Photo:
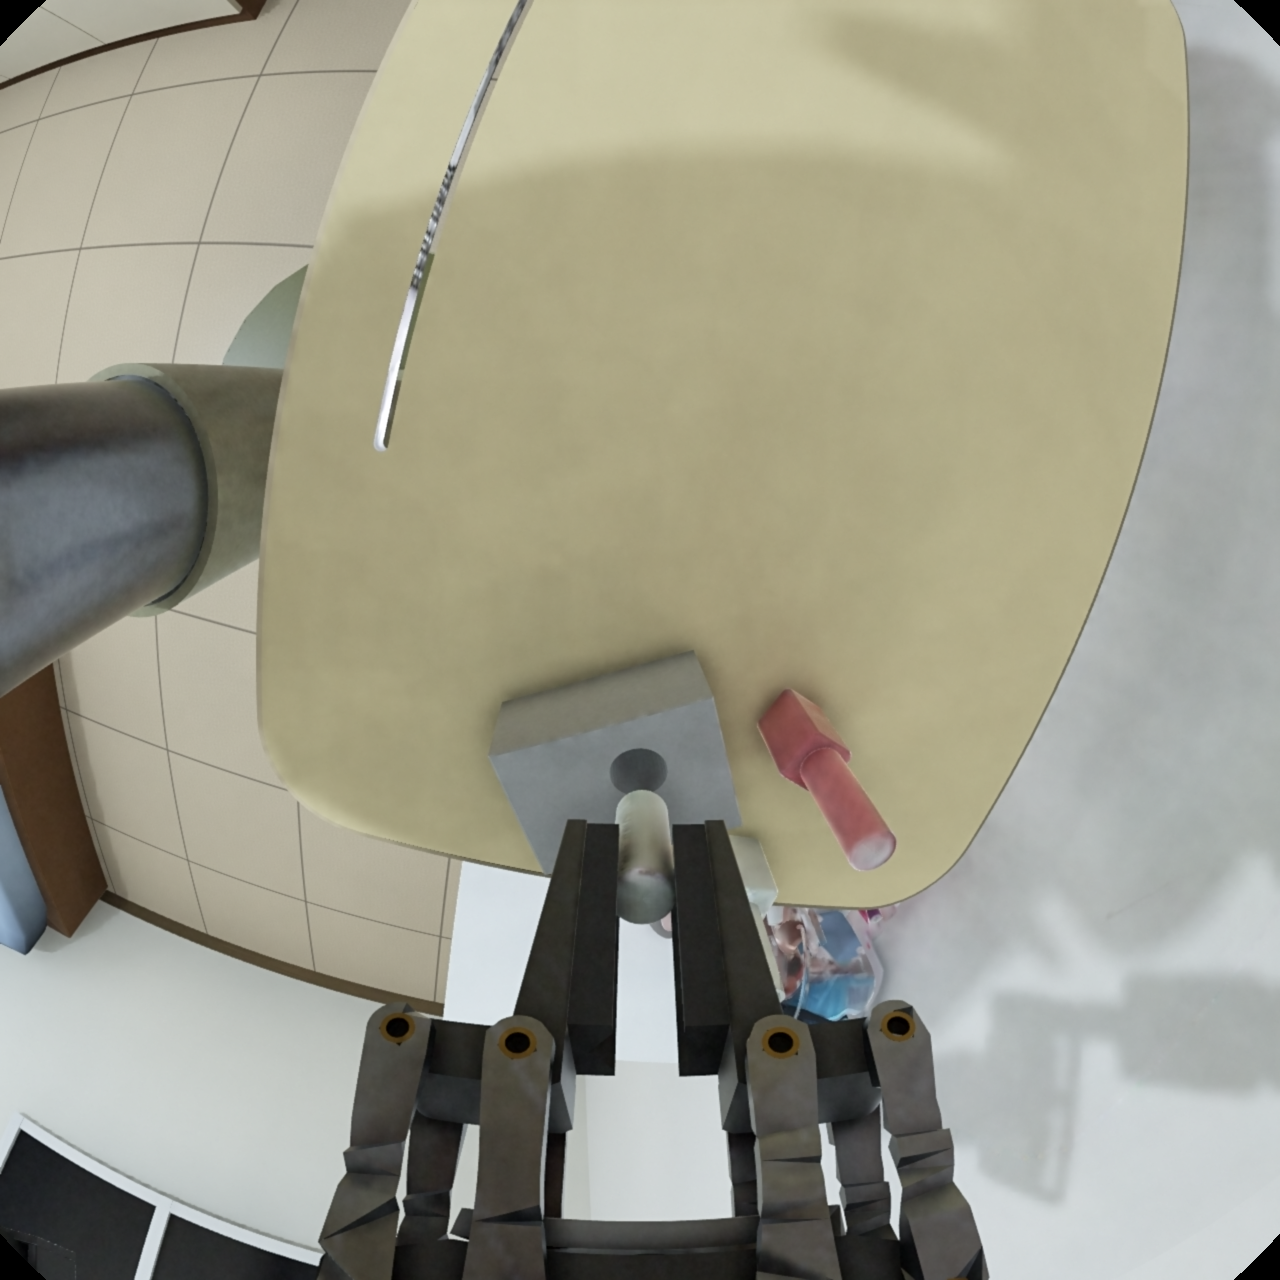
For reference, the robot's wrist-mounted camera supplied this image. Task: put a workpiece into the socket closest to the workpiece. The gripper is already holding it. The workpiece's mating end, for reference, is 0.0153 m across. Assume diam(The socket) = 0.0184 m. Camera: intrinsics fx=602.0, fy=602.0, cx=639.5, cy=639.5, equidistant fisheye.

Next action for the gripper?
Tilt the workpiece's rear end 14 degrees further from the camera, pivoting on its leading end. Then guide it straight in.

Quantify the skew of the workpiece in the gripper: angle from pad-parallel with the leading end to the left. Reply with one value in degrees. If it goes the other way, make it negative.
1

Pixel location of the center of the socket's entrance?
[638, 772]

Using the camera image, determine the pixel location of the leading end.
[642, 811]

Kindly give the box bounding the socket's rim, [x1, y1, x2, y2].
[609, 748, 667, 795]

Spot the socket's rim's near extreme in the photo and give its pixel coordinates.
[635, 748]

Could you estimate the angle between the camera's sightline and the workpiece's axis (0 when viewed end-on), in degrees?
24

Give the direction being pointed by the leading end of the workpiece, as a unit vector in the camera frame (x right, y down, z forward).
[-0.02, -0.13, 0.99]

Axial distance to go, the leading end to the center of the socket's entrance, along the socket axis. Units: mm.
19.4 mm

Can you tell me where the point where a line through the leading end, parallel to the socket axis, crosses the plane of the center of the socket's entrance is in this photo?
[636, 774]
